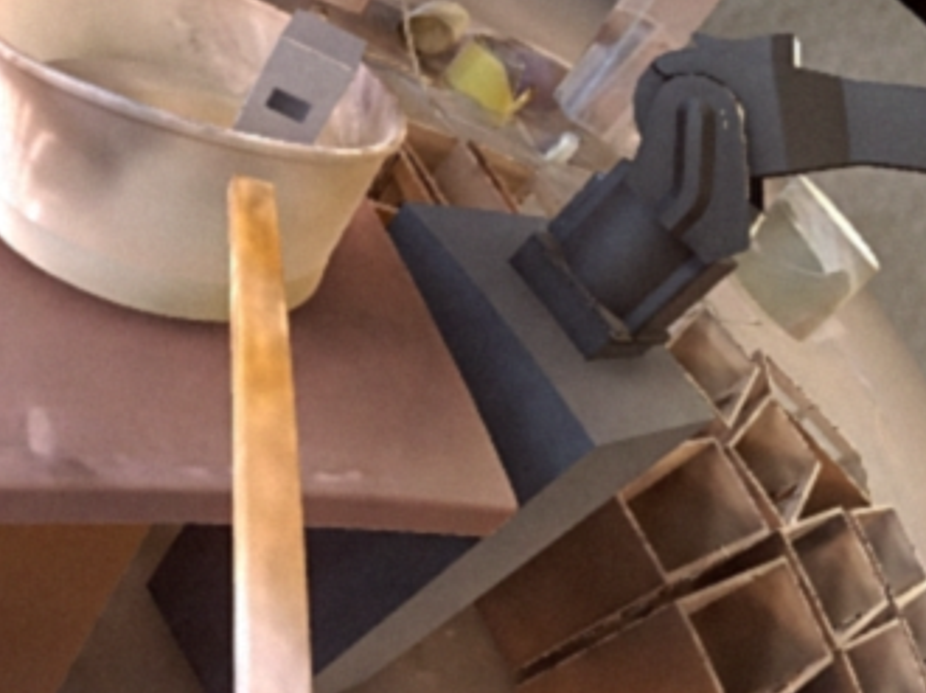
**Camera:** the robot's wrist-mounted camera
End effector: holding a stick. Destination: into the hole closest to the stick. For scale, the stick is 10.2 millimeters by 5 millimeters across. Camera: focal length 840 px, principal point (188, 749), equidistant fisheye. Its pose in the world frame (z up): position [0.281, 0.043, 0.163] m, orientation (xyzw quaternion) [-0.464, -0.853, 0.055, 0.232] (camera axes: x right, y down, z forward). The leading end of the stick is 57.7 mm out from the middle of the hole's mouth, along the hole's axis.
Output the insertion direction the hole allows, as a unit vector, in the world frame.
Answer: [-0.97, -0.25, 0.00]

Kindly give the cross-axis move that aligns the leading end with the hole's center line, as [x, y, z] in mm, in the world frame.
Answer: [0.1, -0.2, 0.0]

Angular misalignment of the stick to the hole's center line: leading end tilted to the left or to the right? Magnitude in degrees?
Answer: 13.0 degrees left

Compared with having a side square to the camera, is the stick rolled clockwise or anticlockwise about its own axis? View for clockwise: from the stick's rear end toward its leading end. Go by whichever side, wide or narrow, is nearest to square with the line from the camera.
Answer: Clockwise

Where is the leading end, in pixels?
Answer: (251, 186)

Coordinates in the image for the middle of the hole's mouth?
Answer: (288, 105)

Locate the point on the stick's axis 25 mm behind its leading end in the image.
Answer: (254, 241)

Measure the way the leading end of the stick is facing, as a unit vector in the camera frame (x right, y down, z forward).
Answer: [0.02, -0.93, 0.37]

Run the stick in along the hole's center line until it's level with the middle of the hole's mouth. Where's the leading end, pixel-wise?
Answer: (289, 105)
